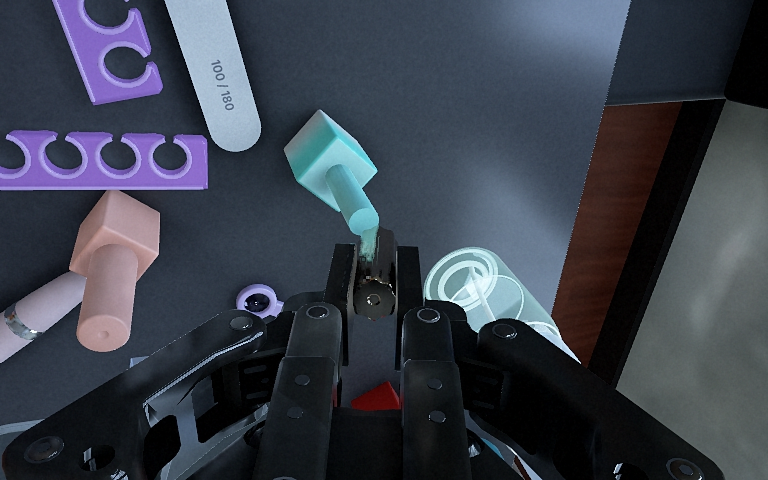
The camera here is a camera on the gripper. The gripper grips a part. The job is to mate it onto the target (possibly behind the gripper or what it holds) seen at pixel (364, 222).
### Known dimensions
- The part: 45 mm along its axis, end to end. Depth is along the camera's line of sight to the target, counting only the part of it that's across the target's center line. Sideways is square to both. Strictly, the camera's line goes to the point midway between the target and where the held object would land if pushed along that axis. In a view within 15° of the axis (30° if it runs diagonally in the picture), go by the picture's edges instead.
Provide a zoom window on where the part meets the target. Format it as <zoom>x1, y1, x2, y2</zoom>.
<zoom>310, 180, 450, 320</zoom>
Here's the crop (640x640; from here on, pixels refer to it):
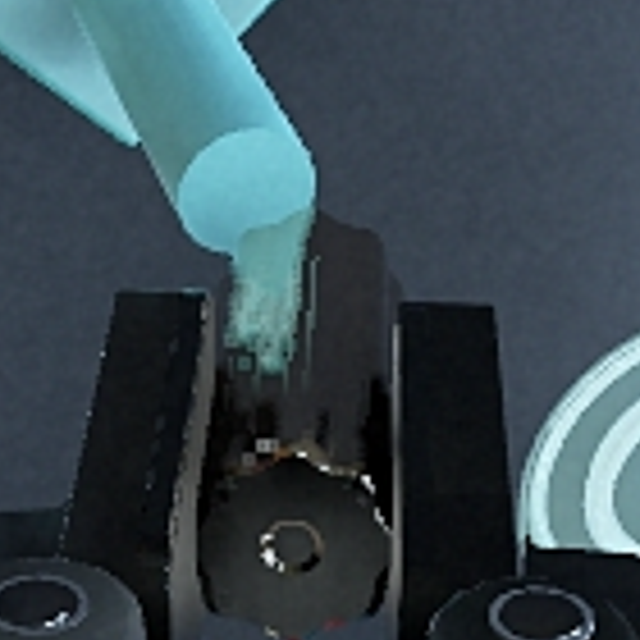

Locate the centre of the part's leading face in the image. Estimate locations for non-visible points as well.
[310, 297]

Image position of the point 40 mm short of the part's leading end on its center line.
[294, 516]

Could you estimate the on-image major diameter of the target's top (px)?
143 px

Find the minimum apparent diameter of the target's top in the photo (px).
119 px

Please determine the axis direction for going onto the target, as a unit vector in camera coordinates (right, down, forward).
[-0.30, -0.51, 0.81]

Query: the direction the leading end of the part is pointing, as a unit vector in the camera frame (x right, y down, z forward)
[0.02, -0.36, 0.93]

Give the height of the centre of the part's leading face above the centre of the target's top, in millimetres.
8.2 mm

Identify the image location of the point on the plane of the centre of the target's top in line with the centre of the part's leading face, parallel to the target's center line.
[281, 246]

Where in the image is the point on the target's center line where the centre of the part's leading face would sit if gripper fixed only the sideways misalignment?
[275, 242]

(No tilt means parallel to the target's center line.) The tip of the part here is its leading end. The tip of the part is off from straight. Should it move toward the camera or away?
toward

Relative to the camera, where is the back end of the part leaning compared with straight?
Toward the camera

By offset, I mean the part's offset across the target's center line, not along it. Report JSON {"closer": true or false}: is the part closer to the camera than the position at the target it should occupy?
{"closer": false}

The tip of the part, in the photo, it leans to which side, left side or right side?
right
